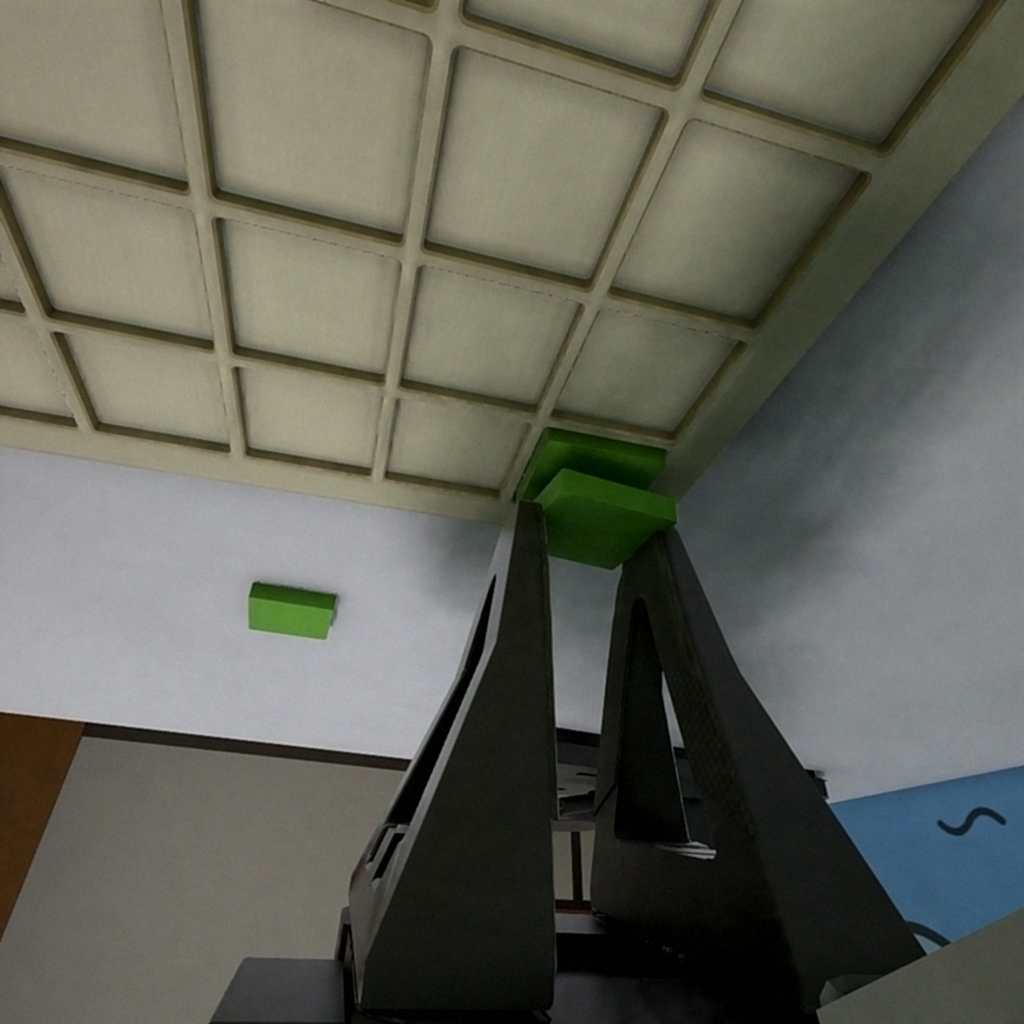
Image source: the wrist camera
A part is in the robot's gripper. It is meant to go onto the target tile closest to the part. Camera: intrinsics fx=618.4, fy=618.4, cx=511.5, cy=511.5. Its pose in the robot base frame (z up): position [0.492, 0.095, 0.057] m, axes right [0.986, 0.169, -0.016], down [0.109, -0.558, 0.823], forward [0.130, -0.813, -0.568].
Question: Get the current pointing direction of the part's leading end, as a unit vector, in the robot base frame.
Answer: [0.02, 0.08, -1.00]
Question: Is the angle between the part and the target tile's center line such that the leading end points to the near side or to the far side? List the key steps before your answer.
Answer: Leading end at [589, 512]
10 mm back along its center line: [590, 556]
If it were straight, that would be at [592, 554]
The difference has a component of 1.8 px to the far side
At about 2.56 px/mm, that's 1.8 / 2.56 = 0.7 mm
Its tail end leans asin(0.7 / 10) = 4° that way, so its leading end points to the near side
Answer: Near side
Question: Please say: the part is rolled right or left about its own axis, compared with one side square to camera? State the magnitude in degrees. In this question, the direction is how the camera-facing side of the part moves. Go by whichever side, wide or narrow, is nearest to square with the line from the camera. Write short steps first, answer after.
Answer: Across its leading end, its midline runs from [534, 498] to [641, 526]
Square to the camera, that would run from [529, 513] to [651, 511]
So it's rolled about 29° right
Answer: Right, 29 degrees
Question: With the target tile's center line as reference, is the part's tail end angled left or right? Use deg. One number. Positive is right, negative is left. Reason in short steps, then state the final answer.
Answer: Leading end at [589, 512]
10 mm back along its center line: [590, 556]
If it were straight, that would be at [592, 554]
The difference has a component of 2.1 px left
At about 5.06 px/mm, that's 2.1 / 5.06 = 0.4 mm
Its tail end leans asin(0.4 / 10) = 2° that way, so its leading end points right
Answer: -2
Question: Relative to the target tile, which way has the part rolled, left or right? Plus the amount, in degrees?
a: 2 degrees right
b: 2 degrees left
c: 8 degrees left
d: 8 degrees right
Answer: d
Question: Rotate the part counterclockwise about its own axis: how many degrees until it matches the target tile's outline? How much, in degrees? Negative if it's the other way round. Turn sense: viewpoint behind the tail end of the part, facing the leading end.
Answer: 8
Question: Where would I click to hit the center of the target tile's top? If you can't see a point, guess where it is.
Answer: [587, 488]
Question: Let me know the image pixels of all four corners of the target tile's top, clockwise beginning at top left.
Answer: [548, 439], [668, 462], [618, 528], [514, 511]
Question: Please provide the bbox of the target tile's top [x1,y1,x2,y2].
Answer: [514, 439, 668, 528]
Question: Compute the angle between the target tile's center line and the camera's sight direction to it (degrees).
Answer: 53 degrees
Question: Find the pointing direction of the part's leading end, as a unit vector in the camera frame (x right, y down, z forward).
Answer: [0.05, -0.86, 0.50]
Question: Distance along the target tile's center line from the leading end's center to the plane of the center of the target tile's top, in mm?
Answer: 6.4 mm
